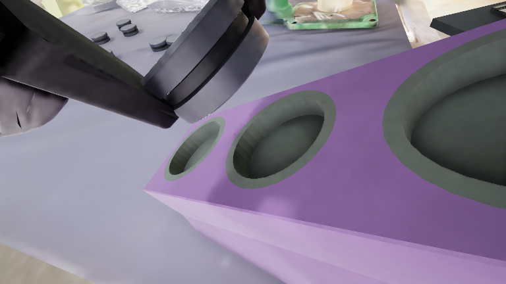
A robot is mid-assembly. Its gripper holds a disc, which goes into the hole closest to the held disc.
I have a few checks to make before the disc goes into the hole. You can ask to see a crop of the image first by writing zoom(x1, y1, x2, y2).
zoom(130, 10, 380, 260)
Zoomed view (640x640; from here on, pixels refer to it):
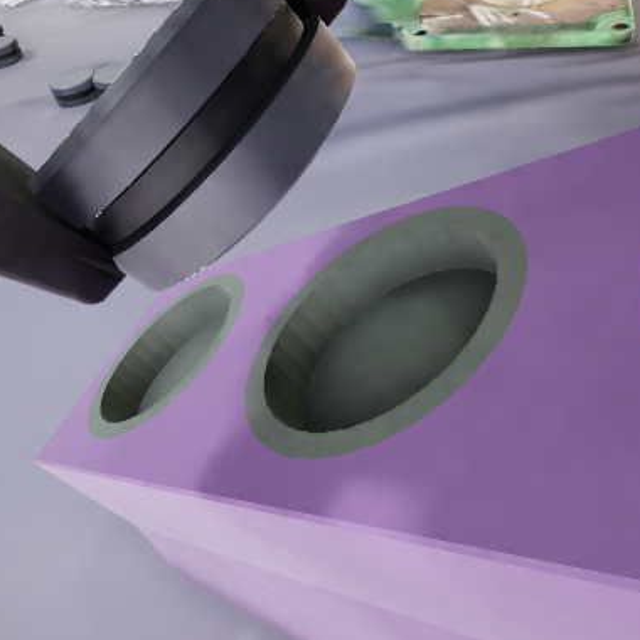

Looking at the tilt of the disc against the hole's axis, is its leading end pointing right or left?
Right

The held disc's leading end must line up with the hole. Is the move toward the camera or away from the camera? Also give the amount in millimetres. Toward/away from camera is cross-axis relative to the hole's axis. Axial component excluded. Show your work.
Leading end at (245, 178), hole at (368, 318)
Gap along the axis ≈ 26.1 mm
Pushed straight in, it lands at (370, 327)
Its miss has a component of 8.4 px toward the camera
Scale that way ≈ 3.84 px/mm
Offset = 8.4 / 3.84 = 2.2 mm
Answer: Away, 2.2 mm

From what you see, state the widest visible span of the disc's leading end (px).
306 px

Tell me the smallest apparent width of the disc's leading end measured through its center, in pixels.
79 px

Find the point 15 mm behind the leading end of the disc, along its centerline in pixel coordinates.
(136, 72)

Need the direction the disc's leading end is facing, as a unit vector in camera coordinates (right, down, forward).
[0.66, 0.56, 0.50]

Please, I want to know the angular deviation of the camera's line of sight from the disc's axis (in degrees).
76 degrees

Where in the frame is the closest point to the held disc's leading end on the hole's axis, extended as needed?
(246, 171)

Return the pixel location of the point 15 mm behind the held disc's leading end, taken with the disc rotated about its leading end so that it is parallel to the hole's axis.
(146, 61)
